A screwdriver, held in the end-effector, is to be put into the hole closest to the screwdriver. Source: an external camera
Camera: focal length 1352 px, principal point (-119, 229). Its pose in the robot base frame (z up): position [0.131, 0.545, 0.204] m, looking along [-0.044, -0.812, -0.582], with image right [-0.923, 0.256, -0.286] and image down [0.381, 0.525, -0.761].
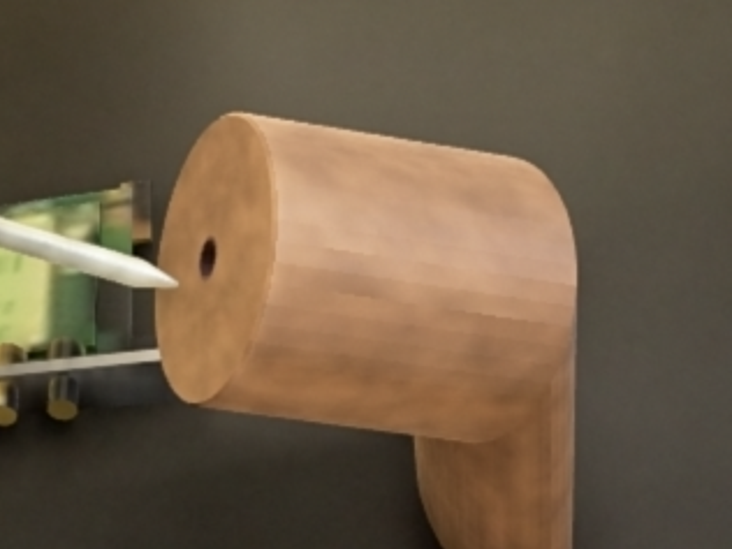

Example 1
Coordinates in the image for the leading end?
(176, 284)
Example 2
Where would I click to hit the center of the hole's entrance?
(207, 258)
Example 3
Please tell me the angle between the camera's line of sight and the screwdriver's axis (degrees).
71 degrees
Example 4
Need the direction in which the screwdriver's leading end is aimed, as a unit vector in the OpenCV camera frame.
[0.95, 0.28, 0.11]
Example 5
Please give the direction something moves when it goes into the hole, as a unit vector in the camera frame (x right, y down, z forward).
[0.98, 0.14, 0.14]
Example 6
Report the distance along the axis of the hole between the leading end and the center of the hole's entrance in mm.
6 mm
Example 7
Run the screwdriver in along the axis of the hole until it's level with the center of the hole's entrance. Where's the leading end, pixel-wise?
(213, 289)
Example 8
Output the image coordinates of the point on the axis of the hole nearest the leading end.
(171, 252)
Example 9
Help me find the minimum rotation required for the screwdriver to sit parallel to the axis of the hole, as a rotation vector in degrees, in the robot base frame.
[-1, 6, 5]
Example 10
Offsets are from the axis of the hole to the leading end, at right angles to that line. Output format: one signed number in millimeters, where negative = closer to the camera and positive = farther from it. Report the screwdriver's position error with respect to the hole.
-4
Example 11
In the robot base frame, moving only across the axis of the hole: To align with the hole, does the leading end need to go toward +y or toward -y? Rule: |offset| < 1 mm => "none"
-y
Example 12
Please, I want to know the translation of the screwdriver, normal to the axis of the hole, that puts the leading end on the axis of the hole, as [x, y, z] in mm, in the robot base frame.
[-2.0, -5.6, 1.0]
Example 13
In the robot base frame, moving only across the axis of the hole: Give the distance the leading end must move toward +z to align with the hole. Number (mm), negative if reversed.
1
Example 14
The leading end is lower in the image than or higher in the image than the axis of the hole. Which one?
Lower
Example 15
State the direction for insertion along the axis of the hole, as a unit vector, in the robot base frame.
[-0.86, 0.22, -0.47]
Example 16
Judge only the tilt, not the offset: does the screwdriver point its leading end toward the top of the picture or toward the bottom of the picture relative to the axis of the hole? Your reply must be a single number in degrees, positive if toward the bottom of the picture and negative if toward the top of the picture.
8
